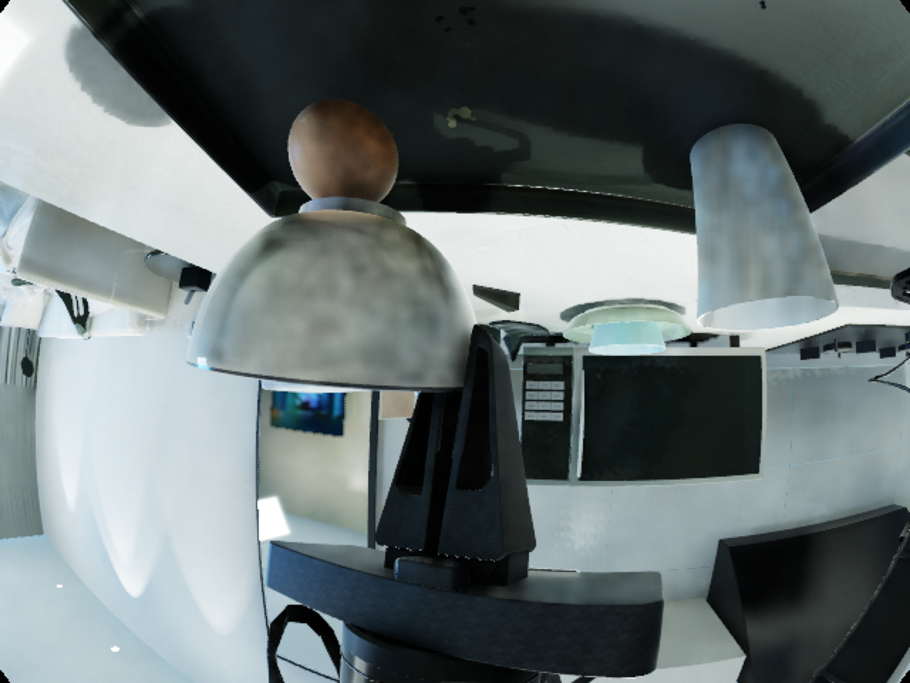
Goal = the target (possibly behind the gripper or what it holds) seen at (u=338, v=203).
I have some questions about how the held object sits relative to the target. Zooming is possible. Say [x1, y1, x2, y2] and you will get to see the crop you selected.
[230, 90, 510, 370]
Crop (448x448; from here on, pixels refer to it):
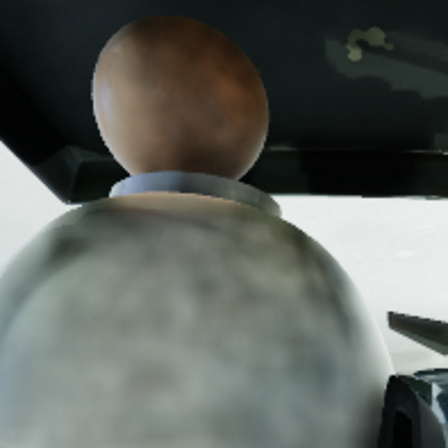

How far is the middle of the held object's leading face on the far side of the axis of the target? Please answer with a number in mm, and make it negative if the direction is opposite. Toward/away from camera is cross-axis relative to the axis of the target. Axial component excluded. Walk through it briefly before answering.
Leading end at (195, 206), target at (172, 181)
Gap along the axis ≈ 2.9 mm
Pushed straight on, it lands at (197, 196)
Its miss has a component of 11.6 px away from the camera
Scale that way ≈ 1.77 px/mm
Offset = 11.6 / 1.77 = 6.6 mm
Answer: 6.6

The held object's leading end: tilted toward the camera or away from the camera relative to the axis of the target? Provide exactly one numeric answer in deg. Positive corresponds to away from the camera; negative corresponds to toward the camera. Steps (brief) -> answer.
If it were straight, the held object would be seen about 64° from end-on
It's seen about 70° from end-on
Its back end leans 70 - 64 = 6° away from the camera, so its leading end points toward the camera
Answer: -6

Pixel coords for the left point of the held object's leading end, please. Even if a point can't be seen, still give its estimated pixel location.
(109, 195)

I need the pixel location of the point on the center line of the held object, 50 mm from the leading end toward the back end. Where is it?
(172, 399)

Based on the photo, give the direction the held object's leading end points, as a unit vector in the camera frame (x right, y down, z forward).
[0.08, -1.00, 0.05]

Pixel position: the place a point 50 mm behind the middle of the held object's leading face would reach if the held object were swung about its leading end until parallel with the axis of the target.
(172, 397)

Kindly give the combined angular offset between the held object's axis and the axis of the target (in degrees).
6°
